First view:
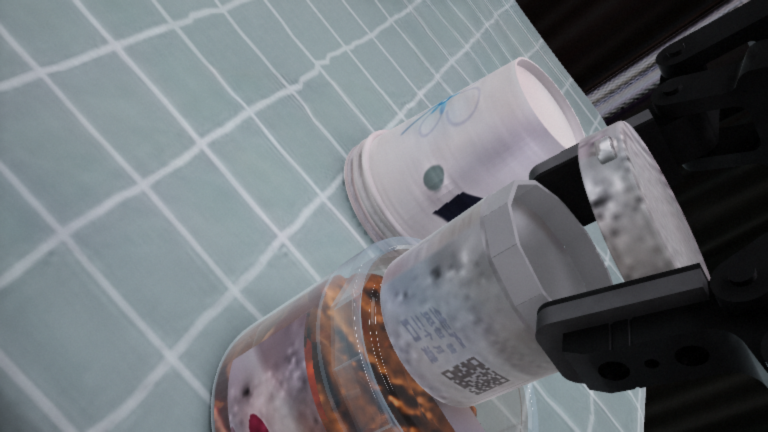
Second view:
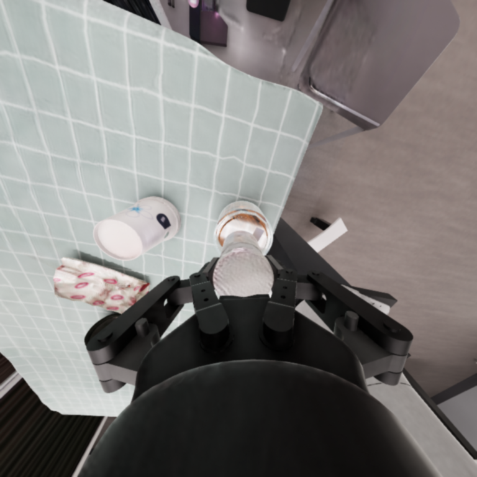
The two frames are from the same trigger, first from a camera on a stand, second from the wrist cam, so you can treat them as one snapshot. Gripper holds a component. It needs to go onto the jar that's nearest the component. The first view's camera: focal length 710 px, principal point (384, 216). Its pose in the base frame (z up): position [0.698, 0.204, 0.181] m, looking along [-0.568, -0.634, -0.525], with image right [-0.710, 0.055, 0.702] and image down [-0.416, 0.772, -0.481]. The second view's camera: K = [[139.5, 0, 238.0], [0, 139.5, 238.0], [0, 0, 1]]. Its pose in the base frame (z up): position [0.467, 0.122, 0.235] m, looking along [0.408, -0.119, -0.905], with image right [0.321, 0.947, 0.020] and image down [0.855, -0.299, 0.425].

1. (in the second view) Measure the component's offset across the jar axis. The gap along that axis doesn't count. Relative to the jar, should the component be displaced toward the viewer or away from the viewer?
Away from the viewer
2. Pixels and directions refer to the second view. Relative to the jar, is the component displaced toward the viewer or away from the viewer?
Toward the viewer
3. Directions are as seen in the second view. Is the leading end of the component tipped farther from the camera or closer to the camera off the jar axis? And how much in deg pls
Farther, 8 degrees
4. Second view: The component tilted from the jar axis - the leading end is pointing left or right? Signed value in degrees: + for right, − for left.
1
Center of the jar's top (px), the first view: (567, 259)
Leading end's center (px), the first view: (629, 238)
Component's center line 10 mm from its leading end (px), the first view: (668, 222)
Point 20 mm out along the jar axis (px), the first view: (636, 222)
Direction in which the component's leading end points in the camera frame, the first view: [-0.80, 0.40, 0.46]
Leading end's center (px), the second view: (242, 273)
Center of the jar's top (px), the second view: (241, 266)
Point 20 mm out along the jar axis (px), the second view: (242, 279)
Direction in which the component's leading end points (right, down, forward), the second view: [0.00, -0.29, 0.96]
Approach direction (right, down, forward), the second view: [-0.02, -0.42, 0.91]
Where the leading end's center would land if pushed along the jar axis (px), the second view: (242, 264)
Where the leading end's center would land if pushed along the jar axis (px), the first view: (574, 266)
